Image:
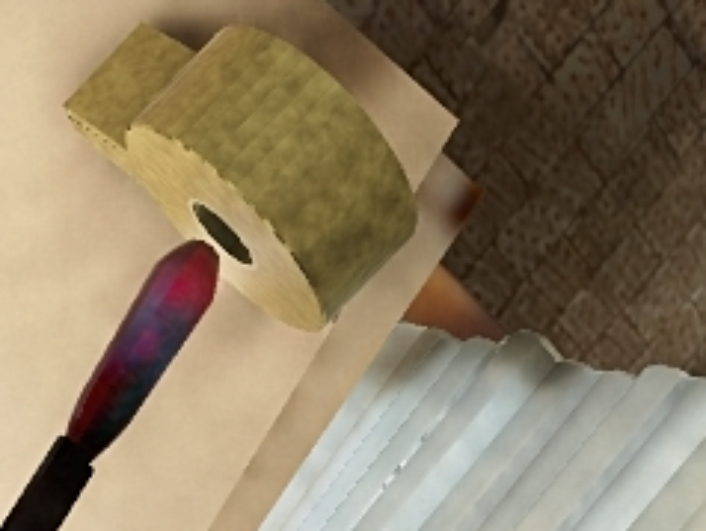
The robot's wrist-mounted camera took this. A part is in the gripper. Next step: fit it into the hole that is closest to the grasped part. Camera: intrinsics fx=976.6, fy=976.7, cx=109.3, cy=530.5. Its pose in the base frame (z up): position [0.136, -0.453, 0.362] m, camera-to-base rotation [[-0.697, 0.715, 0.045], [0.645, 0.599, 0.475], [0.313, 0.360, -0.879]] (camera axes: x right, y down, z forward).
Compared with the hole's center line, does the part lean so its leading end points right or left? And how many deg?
Left, 10 degrees
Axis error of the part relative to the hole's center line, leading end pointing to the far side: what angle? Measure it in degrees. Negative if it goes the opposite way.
+24
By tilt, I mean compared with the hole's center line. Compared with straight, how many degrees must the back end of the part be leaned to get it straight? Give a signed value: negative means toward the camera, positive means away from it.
+24°
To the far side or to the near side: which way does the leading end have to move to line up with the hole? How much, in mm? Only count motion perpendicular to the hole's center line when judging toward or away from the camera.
Unclear from this view: probably between 3.0 mm to the near side and 9.0 mm to the far side. I'd look again from closer, or from another side.
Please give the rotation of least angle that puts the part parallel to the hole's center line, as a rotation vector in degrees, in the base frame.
[0, 26, -1]
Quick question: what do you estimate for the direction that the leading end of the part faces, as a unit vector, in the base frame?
[-0.90, -0.02, -0.44]
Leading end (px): (201, 254)
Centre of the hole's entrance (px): (222, 234)
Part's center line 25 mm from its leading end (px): (153, 331)
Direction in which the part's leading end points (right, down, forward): [0.48, -0.81, 0.34]
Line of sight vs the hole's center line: 76 degrees
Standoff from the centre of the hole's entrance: 6.8 mm
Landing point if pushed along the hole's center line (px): (221, 233)
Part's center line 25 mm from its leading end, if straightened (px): (129, 329)
